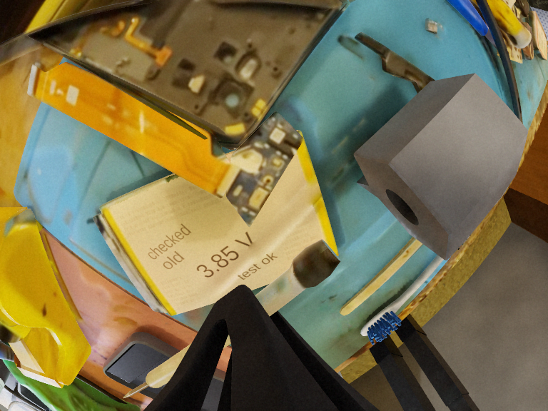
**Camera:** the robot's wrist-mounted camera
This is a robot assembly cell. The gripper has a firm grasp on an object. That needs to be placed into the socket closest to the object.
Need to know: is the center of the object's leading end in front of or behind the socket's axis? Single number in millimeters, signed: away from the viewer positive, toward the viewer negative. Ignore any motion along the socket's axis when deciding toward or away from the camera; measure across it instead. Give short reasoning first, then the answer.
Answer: Leading end at (331, 250), socket at (402, 207)
Gap along the axis ≈ 25.5 mm
Pushed straight in, it lands at (392, 193)
Its miss has a component of 2.3 px toward the viewer
Scale that way ≈ 0.75 px/mm
Offset = 2.3 / 0.75 = 3.1 mm
Answer: -3.1
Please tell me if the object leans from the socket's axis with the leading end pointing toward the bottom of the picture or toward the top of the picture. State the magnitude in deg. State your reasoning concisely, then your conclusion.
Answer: Leading end at (331, 250)
50 mm back along its center line: (219, 337)
If it were straight, that would be at (220, 336)
The difference has a component of 0.7 px toward the bottom of the picture
At about 2.76 px/mm, that's 0.7 / 2.76 = 0.3 mm
Its rear end leans asin(0.3 / 50) = 0° that way
Answer: 0 degrees
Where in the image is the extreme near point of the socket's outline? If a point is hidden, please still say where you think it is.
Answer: (406, 203)
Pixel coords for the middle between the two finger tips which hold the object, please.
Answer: (244, 304)
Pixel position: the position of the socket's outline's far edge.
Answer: (397, 210)
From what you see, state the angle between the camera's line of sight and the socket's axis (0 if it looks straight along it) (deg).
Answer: 77 degrees
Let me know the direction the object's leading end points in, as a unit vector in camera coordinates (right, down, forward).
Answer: [0.73, -0.67, -0.12]
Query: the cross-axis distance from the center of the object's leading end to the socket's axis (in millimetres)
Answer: 5.9 mm
